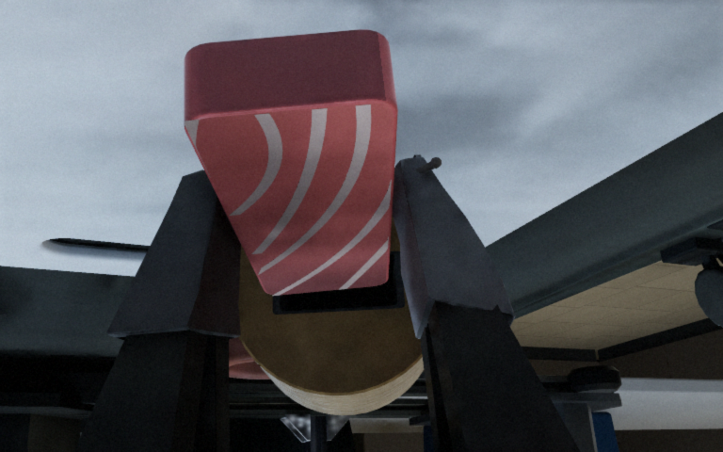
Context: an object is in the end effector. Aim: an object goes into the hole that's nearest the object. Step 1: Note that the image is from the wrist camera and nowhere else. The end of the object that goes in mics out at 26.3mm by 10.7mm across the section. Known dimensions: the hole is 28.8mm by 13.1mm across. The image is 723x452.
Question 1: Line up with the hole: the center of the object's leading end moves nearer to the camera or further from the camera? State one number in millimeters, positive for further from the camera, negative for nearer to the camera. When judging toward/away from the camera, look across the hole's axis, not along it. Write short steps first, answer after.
Leading end at (325, 268), hole at (337, 282)
Gap along the axis ≈ 21.6 mm
Pushed straight in, it lands at (331, 294)
Its miss has a component of 11.0 px nearer to the camera
Scale that way ≈ 3.91 px/mm
Offset = 11.0 / 3.91 = 2.8 mm
Answer: 2.8
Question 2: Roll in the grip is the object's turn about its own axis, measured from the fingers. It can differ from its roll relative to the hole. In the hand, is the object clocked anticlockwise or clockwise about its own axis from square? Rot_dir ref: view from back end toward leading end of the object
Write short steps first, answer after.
Across its leading end, its midline runs from (268, 273) to (382, 263)
Square in the fingers, that would run from (268, 271) to (382, 264)
So it's rolled about 2° anticlockwise
Answer: anticlockwise
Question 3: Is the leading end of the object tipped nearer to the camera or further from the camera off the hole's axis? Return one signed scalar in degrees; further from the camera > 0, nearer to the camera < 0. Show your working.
Leading end at (325, 268)
50 mm back along its center line: (304, 164)
If it were straight, that would be at (304, 169)
The difference has a component of 5.1 px further from the camera
At about 5.9 px/mm, that's 5.1 / 5.9 = 0.9 mm
Its back end leans asin(0.9 / 50) = 1° that way, so its leading end points nearer to the camera
Answer: -1
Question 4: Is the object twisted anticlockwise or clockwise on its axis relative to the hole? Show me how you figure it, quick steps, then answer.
Across its leading end, its midline runs from (268, 273) to (382, 263)
Matched to the hole, that would run from (268, 271) to (382, 265)
So it's rolled about 3° anticlockwise
Answer: anticlockwise
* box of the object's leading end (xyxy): [267, 240, 384, 297]
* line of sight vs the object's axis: 19°
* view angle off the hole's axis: 17°
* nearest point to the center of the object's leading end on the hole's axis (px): (332, 254)
